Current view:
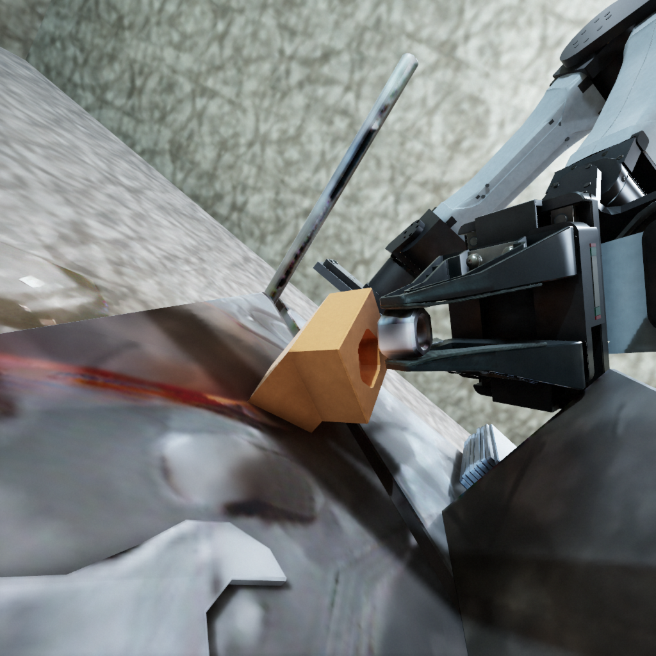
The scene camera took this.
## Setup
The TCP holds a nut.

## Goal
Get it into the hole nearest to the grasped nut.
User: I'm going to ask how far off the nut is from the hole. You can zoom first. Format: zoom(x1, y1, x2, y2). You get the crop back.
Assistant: zoom(320, 260, 480, 420)
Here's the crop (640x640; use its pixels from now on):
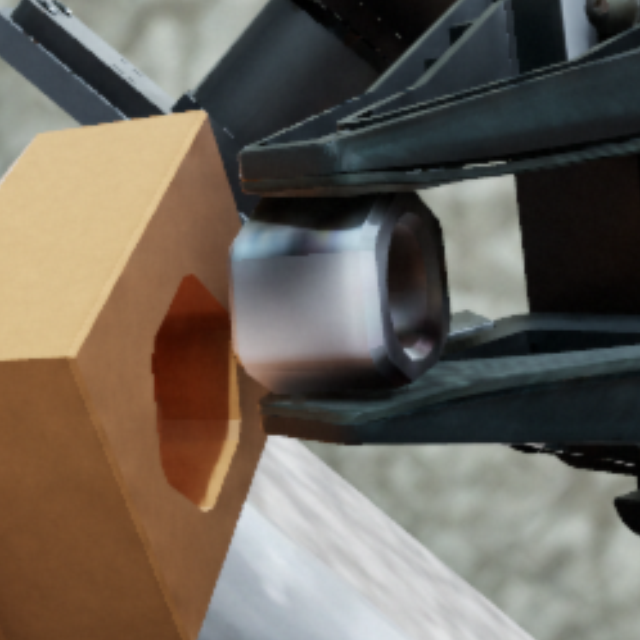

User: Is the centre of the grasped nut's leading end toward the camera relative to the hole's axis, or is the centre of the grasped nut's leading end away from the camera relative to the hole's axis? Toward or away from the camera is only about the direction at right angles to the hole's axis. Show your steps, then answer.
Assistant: Leading end at (271, 294), hole at (199, 391)
Gap along the axis ≈ 7.3 mm
Pushed straight in, it lands at (206, 299)
Its miss has a component of 13.3 px away from the camera
Scale that way ≈ 3.54 px/mm
Offset = 13.3 / 3.54 = 3.8 mm
Answer: away

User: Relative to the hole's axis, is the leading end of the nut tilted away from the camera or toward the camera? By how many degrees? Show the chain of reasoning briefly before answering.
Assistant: If it were straight, the nut would be seen about 71° from end-on
It's seen about 64° from end-on
Its rear end leans 71 - 64 = 7° toward the camera, so its leading end points away from the camera
Answer: 7° away

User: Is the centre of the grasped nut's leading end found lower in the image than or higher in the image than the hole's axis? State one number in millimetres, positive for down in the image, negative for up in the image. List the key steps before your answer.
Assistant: Leading end at (271, 294), hole at (199, 391)
Gap along the axis ≈ 7.3 mm
Pushed straight in, it lands at (206, 299)
Its miss has a component of 92.4 px up in the image
Scale that way ≈ 9.35 px/mm
Offset = 92.4 / 9.35 = 9.9 mm
Answer: -9.9
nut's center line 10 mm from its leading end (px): (360, 288)
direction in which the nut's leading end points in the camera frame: [-0.80, 0.07, 0.59]
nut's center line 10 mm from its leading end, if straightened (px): (364, 287)
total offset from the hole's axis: 10.6 mm
